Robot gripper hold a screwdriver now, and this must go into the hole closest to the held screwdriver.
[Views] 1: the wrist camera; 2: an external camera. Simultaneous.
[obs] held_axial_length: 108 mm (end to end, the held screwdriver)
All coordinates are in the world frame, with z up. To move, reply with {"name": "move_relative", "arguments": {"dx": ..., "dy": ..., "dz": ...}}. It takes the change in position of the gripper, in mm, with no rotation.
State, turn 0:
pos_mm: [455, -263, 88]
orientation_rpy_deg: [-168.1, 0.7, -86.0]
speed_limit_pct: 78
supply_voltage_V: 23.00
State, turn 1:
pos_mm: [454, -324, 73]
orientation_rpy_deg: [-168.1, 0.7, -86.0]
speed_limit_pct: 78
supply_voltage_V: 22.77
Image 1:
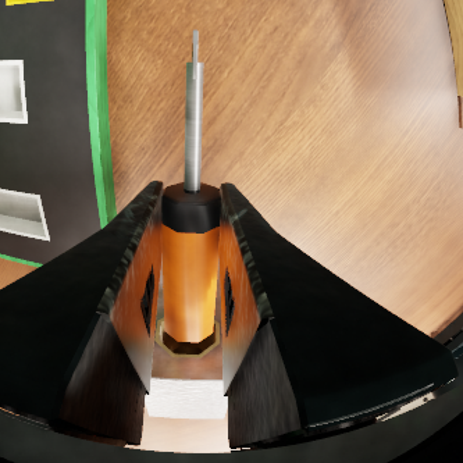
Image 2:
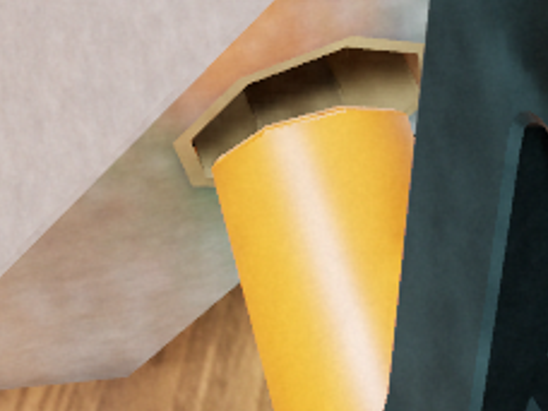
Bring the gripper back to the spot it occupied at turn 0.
{"name": "move_relative", "arguments": {"dx": 1, "dy": 61, "dz": 15}}

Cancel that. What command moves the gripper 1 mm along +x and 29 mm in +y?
{"name": "move_relative", "arguments": {"dx": 1, "dy": 29, "dz": 0}}
